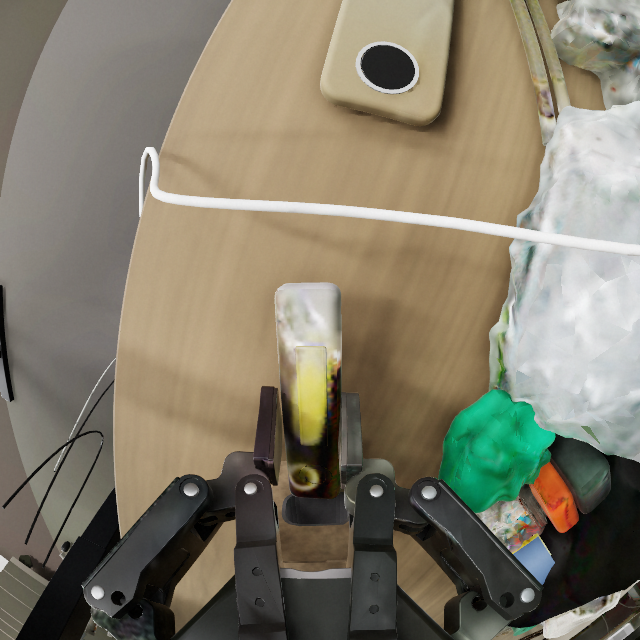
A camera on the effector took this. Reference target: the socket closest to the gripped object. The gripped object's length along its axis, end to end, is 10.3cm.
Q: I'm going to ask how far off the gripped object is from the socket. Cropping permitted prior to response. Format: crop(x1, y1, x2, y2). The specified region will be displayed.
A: crop(190, 290, 430, 530)
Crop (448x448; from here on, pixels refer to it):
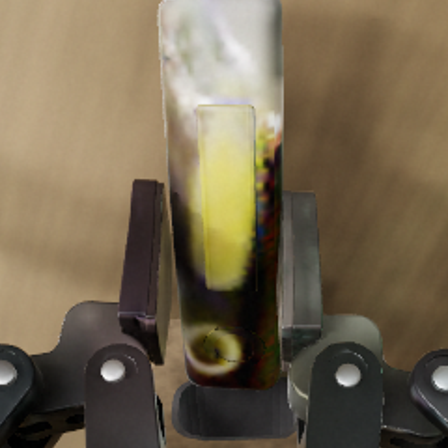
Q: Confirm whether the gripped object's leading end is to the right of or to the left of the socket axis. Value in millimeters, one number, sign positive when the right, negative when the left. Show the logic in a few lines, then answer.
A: Leading end at (234, 377), socket at (237, 407)
Gap along the axis ≈ 2.3 mm
Pushed straight in, it lands at (234, 383)
Its miss has a component of 1.4 px to the left
Scale that way ≈ 3.78 px/mm
Offset = 1.4 / 3.78 = 0.4 mm
Answer: -0.4
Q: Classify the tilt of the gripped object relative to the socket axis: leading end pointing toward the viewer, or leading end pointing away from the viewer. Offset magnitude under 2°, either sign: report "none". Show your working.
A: Leading end at (234, 377)
50 mm back along its center line: (227, 221)
If it were straight, that would be at (225, 222)
The difference has a component of 1.5 px away from the viewer
At about 2.16 px/mm, that's 1.5 / 2.16 = 0.7 mm
Its rear end leans asin(0.7 / 50) = 1° that way, so its leading end points toward the viewer
Answer: none
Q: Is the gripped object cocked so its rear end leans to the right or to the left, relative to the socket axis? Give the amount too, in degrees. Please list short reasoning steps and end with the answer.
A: Leading end at (234, 377)
50 mm back along its center line: (227, 221)
If it were straight, that would be at (225, 222)
The difference has a component of 2.5 px to the right
At about 4.37 px/mm, that's 2.5 / 4.37 = 0.6 mm
Its rear end leans asin(0.6 / 50) = 1° that way, so its leading end points to the left
Answer: 1° right
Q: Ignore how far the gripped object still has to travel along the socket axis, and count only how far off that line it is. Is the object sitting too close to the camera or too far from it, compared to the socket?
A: Too far
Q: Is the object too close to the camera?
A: No.
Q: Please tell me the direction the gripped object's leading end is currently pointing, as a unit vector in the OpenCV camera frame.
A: [0.02, 0.97, 0.23]
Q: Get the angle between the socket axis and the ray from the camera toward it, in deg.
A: 42
